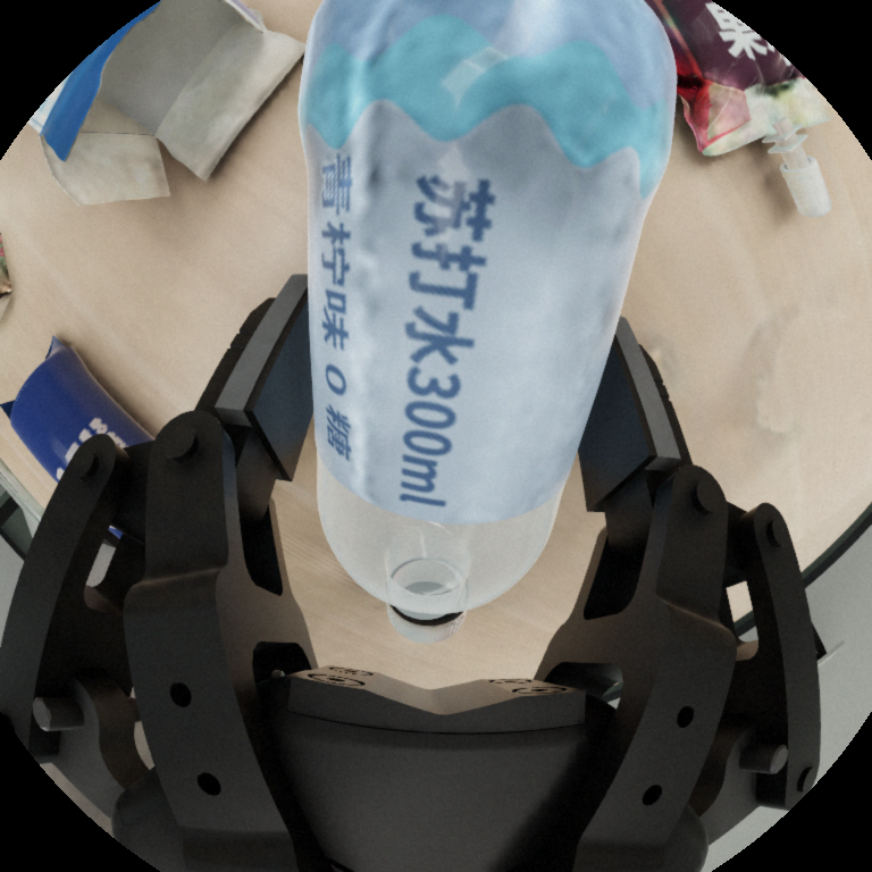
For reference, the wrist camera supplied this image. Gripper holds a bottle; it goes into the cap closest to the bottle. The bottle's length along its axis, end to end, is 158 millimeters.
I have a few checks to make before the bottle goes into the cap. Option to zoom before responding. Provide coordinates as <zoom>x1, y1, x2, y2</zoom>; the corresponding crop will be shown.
<zoom>260, 280, 650, 670</zoom>
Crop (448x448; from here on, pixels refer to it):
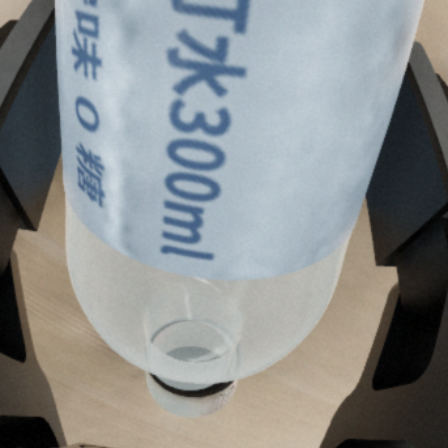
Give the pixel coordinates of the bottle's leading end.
(188, 353)
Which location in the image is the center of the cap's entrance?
(193, 354)
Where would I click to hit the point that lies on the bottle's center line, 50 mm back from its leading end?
(205, 237)
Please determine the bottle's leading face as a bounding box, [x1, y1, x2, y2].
[147, 320, 230, 390]
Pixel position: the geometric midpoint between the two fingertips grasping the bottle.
(227, 53)
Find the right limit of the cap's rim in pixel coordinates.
(237, 356)
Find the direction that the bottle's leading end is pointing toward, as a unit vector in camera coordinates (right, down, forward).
[-0.09, 0.81, 0.58]
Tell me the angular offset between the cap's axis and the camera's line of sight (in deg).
32.7 degrees
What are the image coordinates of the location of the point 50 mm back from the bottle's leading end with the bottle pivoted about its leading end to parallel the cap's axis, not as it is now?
(196, 230)
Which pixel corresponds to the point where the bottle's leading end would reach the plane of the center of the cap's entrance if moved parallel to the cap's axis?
(188, 359)
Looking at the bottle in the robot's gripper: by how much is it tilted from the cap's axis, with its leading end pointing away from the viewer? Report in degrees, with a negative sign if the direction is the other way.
2.6
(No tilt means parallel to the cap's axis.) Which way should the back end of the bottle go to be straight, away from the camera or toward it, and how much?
Away from the camera, 2.6 degrees.
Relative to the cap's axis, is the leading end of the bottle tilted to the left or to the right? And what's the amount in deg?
Left, 2.4 degrees
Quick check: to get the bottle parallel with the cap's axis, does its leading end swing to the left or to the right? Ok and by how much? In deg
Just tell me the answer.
Right, 2.4 degrees
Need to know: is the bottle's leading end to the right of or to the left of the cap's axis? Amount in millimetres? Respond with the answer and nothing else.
Left, 1.5 mm
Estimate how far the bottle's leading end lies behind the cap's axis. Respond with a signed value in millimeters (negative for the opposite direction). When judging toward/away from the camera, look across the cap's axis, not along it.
-1.9
